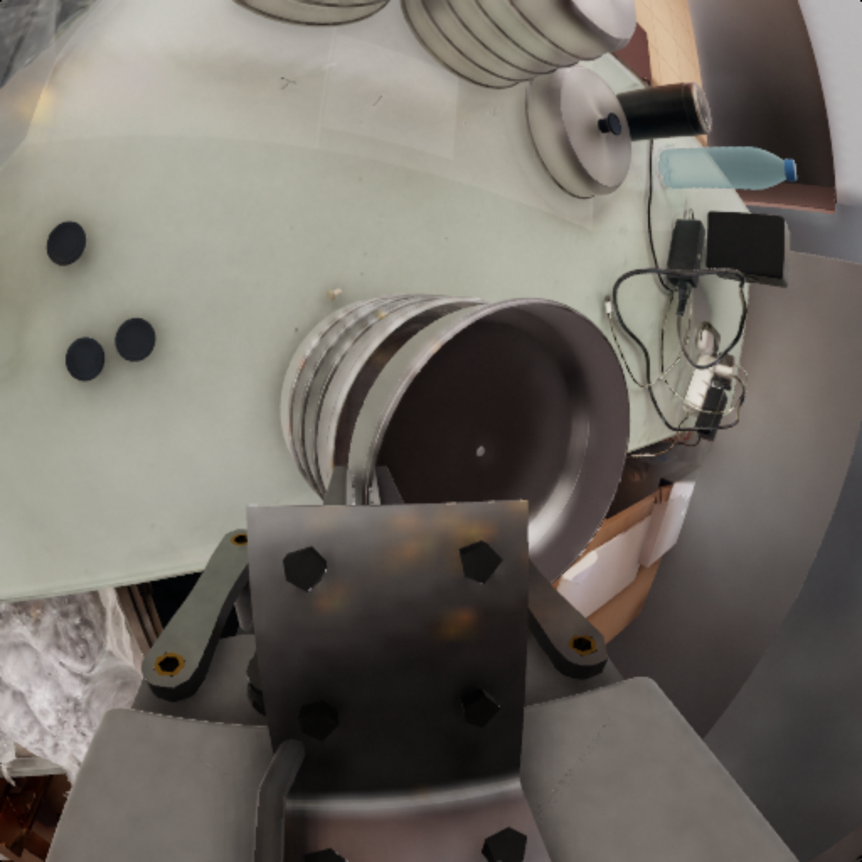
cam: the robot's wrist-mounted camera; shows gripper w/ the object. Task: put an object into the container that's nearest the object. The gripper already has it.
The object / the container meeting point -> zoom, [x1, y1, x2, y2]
[210, 180, 670, 640]
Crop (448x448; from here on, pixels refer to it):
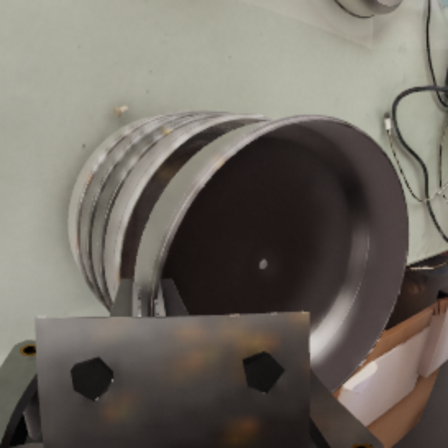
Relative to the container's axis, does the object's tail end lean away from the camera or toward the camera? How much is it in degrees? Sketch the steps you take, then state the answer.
If it were straight, the object would be seen about 47° from end-on
It's seen about 40° from end-on
Its tail end leans 47 - 40 = 7° toward the camera, so its leading end points away from the camera
=> 7 deg toward
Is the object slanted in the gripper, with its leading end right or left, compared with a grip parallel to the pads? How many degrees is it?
19 deg left
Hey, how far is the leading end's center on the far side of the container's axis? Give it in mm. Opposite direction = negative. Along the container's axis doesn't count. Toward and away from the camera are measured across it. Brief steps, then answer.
Leading end at (261, 263), container at (243, 253)
Gap along the axis ≈ 18.4 mm
Pushed straight in, it lands at (240, 253)
Its miss has a component of 2.6 px toward the camera
Scale that way ≈ 1.26 px/mm
Offset = 2.6 / 1.26 = 2.1 mm
=> -2.1
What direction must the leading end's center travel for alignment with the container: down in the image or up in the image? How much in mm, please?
0.9 mm up
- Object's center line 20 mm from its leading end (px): (284, 275)
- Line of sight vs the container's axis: 44 deg
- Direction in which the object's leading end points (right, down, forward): [-0.49, -0.26, 0.84]
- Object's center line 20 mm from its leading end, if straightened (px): (288, 276)
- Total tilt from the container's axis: 7 deg
